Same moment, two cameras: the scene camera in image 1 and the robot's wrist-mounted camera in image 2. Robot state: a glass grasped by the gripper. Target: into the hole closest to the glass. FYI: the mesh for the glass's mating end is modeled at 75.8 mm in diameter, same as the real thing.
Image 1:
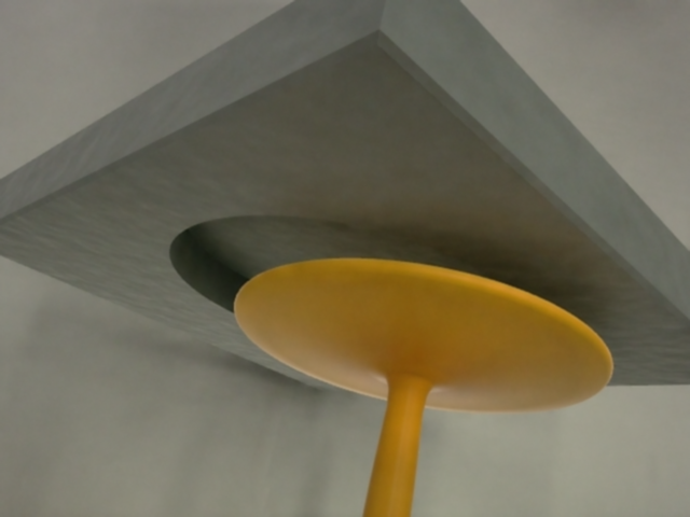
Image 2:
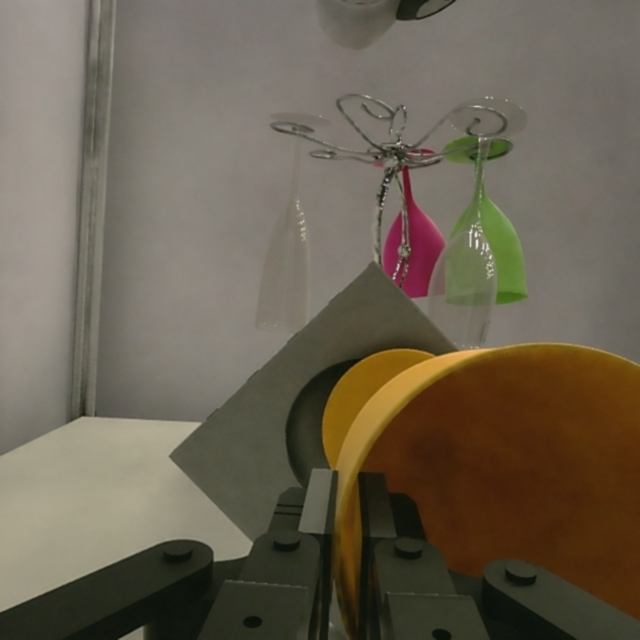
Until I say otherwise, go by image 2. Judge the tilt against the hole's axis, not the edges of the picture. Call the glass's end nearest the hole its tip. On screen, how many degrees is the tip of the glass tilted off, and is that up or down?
3°, down

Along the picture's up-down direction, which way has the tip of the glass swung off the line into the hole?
Downward

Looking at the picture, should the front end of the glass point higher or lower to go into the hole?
higher

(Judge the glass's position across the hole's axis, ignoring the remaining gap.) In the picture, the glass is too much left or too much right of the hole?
Too much right

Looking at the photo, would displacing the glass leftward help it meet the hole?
Yes

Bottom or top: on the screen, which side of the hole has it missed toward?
top

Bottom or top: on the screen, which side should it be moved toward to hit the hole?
bottom

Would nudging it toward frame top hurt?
Yes
